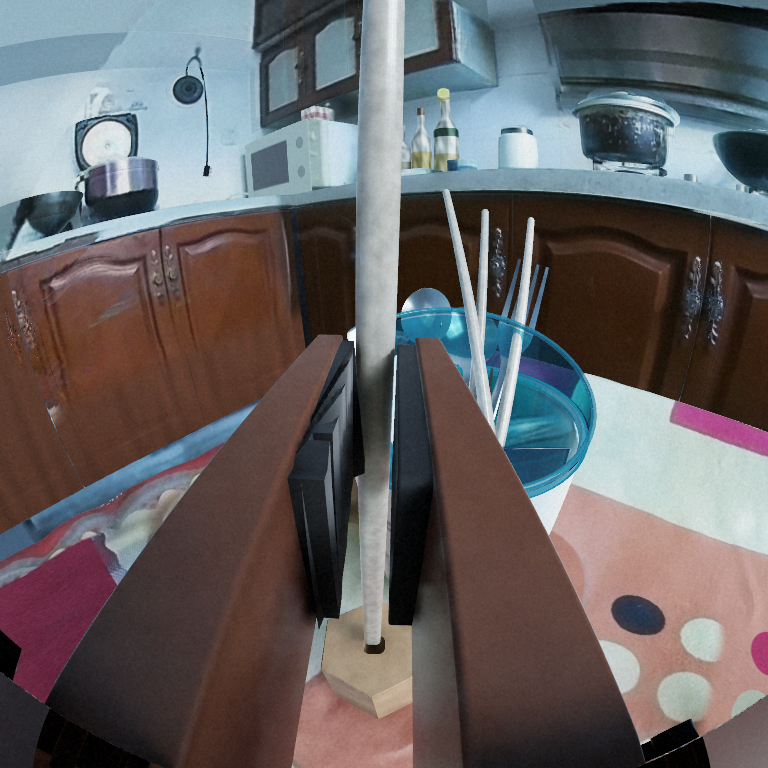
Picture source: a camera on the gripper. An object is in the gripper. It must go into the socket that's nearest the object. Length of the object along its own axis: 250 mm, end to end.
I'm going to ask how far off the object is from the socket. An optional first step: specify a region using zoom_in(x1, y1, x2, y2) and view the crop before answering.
zoom_in(320, 590, 420, 690)
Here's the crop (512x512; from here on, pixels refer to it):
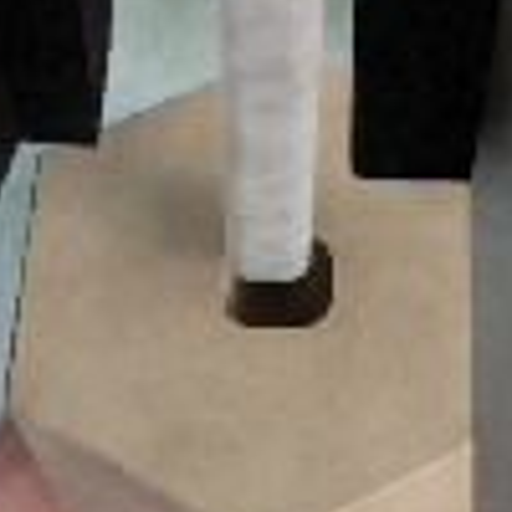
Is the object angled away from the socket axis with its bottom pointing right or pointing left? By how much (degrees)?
3° left
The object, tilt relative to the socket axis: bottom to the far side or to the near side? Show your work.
Bottom at (268, 247)
30 mm back along its center line: (268, 113)
If it were straight, that would be at (237, 76)
The difference has a component of 39.6 px to the near side
At about 11.48 px/mm, that's 39.6 / 11.48 = 3.4 mm
Its back end leans asin(3.4 / 30) = 7° that way, so its bottom points to the far side
So: Far side
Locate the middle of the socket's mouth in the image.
(277, 281)
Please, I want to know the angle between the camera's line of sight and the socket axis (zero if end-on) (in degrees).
25
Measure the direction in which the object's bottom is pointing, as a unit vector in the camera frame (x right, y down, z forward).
[-0.03, 0.85, 0.52]
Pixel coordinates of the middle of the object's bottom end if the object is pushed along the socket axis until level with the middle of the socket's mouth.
(273, 273)
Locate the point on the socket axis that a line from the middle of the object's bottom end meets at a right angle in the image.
(272, 255)
